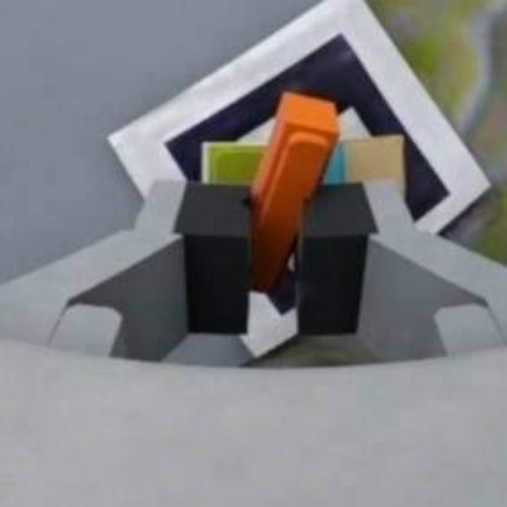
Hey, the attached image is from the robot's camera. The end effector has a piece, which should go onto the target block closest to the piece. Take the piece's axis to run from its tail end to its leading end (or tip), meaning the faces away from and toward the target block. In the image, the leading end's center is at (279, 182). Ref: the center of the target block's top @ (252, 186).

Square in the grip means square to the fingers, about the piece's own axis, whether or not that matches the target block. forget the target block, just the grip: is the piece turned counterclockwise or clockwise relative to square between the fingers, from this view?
clockwise
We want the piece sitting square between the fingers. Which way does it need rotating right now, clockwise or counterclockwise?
It needs rotating counterclockwise, by 15.1°.
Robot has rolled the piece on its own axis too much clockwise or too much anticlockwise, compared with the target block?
clockwise
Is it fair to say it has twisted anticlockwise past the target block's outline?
No
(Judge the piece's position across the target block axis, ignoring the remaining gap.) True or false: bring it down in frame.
True
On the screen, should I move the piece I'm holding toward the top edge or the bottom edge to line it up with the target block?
bottom
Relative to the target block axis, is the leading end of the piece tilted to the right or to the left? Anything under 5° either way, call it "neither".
right
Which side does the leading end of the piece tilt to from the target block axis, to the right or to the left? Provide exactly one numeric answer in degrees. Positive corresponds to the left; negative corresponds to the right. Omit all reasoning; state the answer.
-7.7
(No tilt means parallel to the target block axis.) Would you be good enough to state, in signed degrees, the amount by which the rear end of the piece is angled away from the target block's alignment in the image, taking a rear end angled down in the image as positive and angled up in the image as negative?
+28.8°
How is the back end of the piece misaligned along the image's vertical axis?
Tilted down
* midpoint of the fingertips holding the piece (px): (273, 217)
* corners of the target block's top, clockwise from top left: (214, 150), (289, 149), (290, 220), (215, 222)
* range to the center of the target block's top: 11.2 cm
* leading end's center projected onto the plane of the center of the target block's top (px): (264, 175)
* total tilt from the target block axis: 30.0°
